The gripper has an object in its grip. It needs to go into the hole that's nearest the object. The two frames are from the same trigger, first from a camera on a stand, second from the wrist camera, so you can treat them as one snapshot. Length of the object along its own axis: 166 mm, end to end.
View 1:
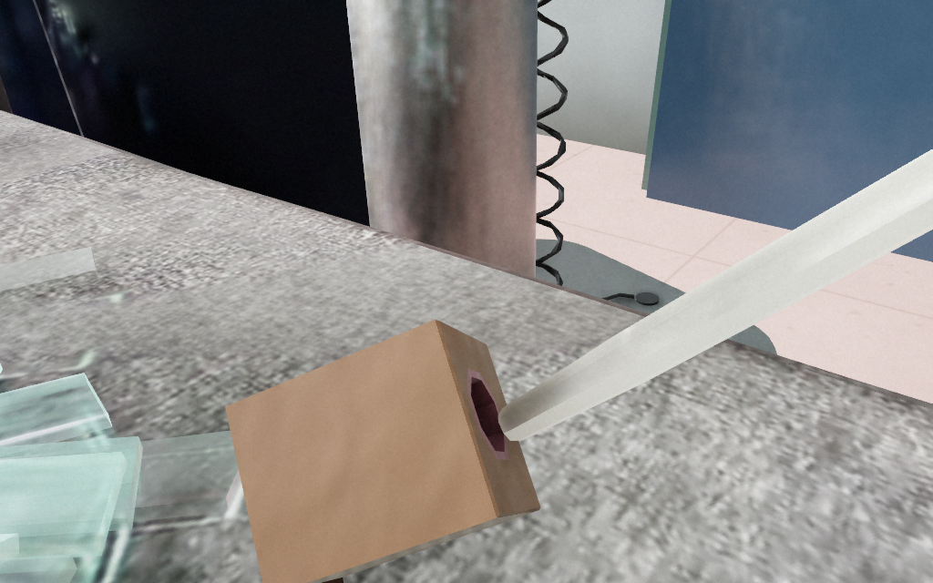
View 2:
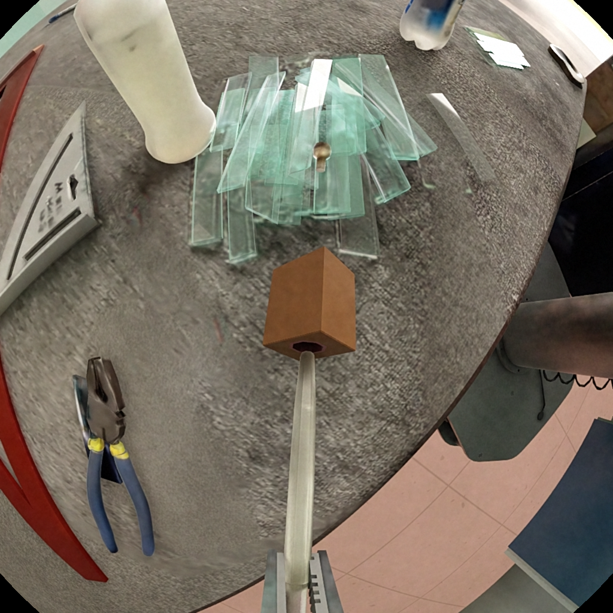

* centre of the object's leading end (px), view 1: (506, 427)
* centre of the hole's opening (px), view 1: (488, 414)
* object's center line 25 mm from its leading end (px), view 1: (617, 365)
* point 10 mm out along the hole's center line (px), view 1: (535, 396)
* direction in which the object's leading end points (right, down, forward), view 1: [-0.80, 0.51, 0.30]
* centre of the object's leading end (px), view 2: (307, 353)
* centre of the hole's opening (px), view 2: (307, 347)
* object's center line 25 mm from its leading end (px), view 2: (305, 400)
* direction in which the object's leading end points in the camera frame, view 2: [0.04, -0.78, 0.62]
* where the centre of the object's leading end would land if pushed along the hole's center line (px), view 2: (307, 350)
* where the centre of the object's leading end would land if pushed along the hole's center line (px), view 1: (498, 430)
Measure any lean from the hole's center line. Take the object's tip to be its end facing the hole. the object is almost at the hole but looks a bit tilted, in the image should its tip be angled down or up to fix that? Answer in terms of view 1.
its tip should be angled up.
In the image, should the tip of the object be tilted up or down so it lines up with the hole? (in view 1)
up
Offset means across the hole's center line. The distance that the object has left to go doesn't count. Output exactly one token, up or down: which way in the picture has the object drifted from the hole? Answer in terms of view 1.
down
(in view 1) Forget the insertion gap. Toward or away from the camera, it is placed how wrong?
Too far away from the camera
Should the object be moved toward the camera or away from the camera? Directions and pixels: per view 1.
toward the camera
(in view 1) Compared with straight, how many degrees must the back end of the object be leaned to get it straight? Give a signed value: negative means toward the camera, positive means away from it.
+6°
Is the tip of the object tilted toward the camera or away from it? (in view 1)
away
